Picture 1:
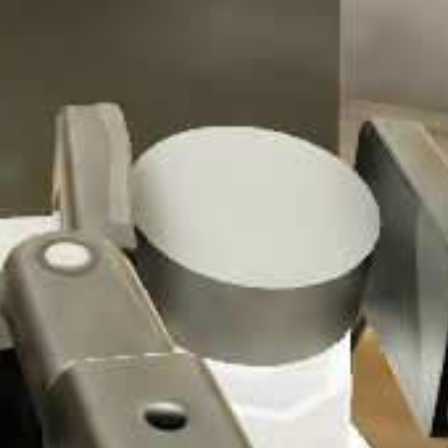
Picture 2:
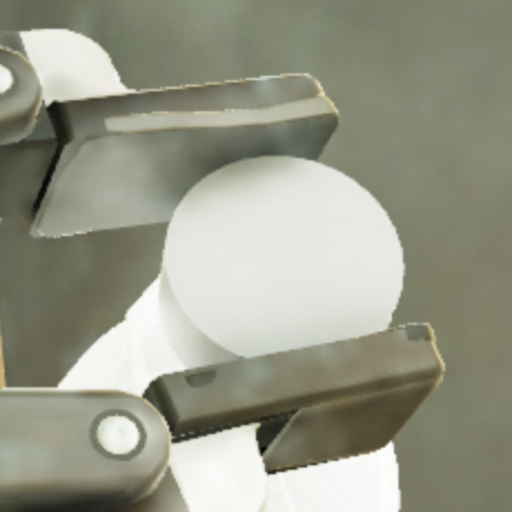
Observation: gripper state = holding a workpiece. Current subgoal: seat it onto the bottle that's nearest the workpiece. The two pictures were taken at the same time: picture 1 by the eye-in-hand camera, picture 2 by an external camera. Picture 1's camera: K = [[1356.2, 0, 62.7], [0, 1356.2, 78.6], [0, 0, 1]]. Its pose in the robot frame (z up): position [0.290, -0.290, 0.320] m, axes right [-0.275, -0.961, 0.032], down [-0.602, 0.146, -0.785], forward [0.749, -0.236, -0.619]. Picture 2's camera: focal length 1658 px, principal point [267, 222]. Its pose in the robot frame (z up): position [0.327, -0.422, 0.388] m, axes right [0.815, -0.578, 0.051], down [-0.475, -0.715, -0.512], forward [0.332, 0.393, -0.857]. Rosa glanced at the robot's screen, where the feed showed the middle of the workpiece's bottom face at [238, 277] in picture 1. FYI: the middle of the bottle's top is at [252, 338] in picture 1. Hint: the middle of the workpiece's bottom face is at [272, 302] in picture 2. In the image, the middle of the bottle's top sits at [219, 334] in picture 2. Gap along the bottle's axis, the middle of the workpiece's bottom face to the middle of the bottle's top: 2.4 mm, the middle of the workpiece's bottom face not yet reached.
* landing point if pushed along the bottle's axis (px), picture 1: [236, 291]
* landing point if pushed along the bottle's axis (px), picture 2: [271, 311]
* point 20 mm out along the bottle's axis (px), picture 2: [224, 258]
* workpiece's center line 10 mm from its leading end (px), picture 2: [283, 265]
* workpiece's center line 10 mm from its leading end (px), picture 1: [249, 214]
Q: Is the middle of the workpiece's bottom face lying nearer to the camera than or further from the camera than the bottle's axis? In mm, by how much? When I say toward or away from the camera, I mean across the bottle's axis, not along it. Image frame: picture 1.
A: further, 7 mm
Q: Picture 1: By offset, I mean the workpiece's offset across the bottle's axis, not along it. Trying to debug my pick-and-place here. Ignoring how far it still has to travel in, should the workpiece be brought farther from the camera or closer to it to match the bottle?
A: Closer
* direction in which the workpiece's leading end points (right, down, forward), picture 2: [-0.13, 0.51, 0.85]
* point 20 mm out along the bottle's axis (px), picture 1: [274, 216]
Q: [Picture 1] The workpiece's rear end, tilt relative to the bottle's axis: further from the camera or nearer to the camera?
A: further
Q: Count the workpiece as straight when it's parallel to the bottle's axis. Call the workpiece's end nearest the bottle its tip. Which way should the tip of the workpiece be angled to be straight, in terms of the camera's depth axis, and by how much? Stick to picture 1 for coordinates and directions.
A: Away from the camera, 4°
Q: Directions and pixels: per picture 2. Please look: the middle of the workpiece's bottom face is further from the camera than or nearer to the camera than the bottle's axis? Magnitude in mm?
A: further, 4 mm
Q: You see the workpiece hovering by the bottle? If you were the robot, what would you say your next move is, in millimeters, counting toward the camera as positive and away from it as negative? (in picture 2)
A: +4 mm
